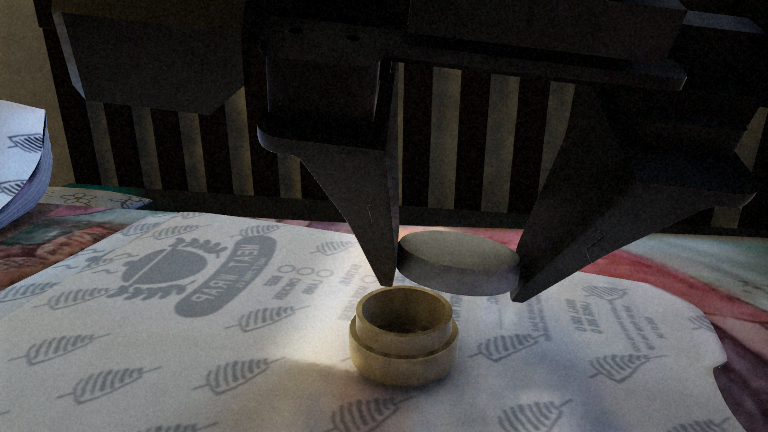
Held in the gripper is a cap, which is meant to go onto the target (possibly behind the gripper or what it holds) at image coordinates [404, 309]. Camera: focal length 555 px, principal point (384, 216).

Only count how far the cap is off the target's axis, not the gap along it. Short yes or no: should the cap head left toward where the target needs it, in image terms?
Yes

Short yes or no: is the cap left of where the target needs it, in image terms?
No

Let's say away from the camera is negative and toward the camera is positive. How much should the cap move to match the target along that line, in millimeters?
-7 mm

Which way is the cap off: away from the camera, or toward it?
toward

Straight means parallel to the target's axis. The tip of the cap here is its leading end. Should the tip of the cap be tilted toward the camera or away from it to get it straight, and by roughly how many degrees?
Away from the camera, 8°

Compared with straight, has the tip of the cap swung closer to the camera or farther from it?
closer

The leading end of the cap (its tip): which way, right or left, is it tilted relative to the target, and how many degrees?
Left, 6°

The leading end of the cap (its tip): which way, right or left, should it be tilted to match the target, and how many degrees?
Right, 6°
